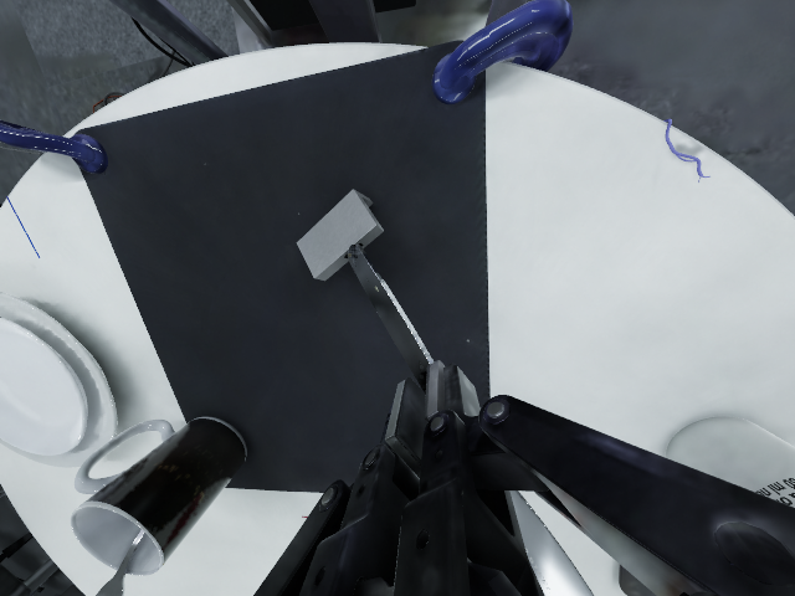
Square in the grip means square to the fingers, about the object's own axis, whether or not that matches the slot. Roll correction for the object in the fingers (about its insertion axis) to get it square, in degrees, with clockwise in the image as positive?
21°

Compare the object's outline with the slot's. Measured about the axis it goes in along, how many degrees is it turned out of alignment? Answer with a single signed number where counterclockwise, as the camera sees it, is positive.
+23 degrees

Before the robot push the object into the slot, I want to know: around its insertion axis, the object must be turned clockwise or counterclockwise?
Clockwise

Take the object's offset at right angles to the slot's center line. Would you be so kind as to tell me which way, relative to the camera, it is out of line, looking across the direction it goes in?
Toward the camera
